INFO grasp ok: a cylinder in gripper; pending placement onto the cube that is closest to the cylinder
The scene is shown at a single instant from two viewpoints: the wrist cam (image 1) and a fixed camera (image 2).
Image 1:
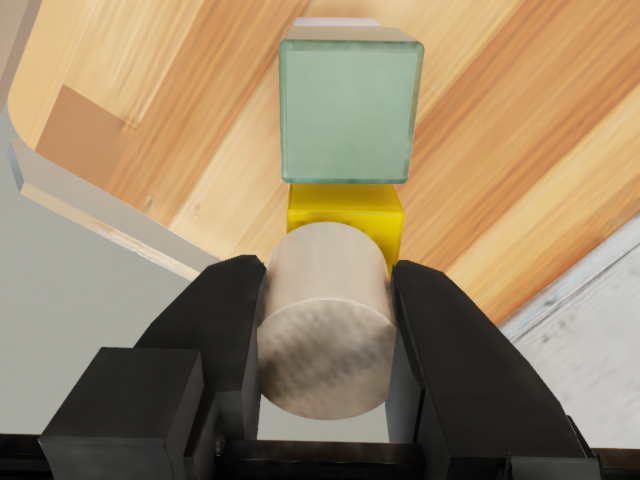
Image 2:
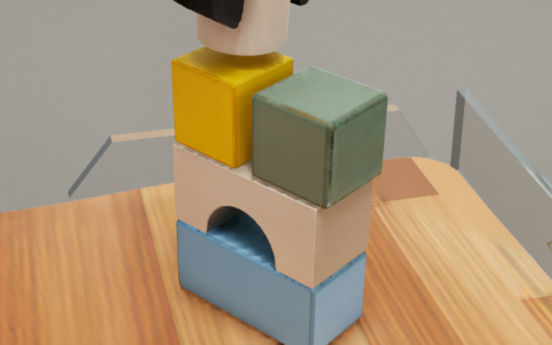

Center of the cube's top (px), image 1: (342, 262)
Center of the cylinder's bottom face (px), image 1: (326, 275)
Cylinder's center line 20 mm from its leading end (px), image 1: (326, 329)
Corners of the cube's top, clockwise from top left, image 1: (285, 210), (406, 213), (392, 308), (285, 305)
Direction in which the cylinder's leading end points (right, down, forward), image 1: [0.01, -0.46, 0.89]
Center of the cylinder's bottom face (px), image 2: (241, 37)
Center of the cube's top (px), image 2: (232, 57)
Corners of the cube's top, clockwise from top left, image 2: (169, 58), (231, 34), (295, 57), (233, 84)
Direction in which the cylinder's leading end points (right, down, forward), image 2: [-0.08, 0.85, 0.52]
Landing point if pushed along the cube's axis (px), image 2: (241, 53)
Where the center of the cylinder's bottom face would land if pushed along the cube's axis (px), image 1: (325, 262)

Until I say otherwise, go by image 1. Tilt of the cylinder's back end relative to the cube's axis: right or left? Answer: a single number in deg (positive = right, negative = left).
-1

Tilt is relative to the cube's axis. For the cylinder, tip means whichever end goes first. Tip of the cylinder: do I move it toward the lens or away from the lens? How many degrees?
Toward the lens, 4°

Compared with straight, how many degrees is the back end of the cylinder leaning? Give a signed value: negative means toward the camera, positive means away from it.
-4°

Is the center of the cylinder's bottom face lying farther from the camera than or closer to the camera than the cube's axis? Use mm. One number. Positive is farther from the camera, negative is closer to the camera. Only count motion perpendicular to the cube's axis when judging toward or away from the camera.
-0.4

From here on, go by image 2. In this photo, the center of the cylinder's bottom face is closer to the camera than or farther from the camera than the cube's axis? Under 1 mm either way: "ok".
Farther

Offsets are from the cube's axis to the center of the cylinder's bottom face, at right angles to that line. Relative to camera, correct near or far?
Near
